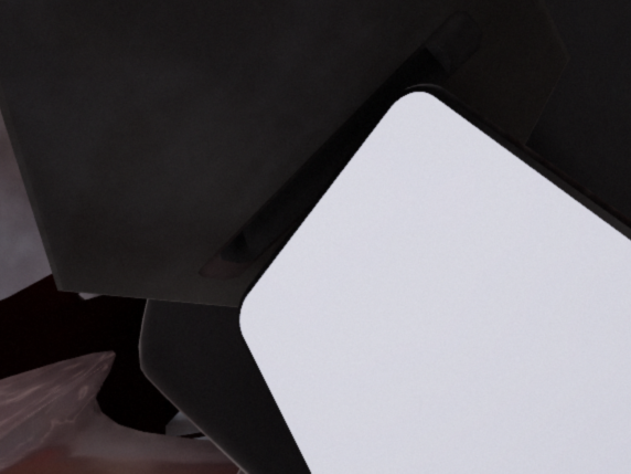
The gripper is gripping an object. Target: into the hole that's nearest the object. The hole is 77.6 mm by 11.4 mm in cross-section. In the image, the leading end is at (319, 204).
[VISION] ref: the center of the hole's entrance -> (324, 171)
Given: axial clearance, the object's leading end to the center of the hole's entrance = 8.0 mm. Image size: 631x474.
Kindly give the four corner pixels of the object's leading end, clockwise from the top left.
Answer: (396, 83), (414, 98), (257, 300), (233, 299)
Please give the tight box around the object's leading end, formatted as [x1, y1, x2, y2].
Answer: [233, 83, 414, 300]
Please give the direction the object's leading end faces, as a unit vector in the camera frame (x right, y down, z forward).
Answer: [-0.53, -0.62, 0.58]
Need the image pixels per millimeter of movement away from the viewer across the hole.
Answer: 2.6
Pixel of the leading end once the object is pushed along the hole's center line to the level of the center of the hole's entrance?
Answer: (308, 180)
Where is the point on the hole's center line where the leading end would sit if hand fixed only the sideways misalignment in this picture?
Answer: (335, 194)
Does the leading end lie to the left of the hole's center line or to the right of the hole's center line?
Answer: Left
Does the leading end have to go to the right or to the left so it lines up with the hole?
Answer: Right
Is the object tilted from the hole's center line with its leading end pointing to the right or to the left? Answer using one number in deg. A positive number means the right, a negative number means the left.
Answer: -11
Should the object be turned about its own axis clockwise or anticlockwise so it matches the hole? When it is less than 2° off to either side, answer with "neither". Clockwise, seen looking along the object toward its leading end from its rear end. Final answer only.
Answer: neither
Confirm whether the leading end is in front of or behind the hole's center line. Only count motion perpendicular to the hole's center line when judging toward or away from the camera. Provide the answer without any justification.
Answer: Behind
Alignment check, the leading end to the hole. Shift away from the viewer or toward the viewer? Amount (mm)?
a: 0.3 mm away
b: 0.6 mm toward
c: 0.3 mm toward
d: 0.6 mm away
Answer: b
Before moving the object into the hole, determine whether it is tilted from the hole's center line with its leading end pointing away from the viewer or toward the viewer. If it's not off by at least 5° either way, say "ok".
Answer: ok
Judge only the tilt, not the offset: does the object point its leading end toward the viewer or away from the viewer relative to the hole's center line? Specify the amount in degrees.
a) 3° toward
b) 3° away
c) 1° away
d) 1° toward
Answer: b
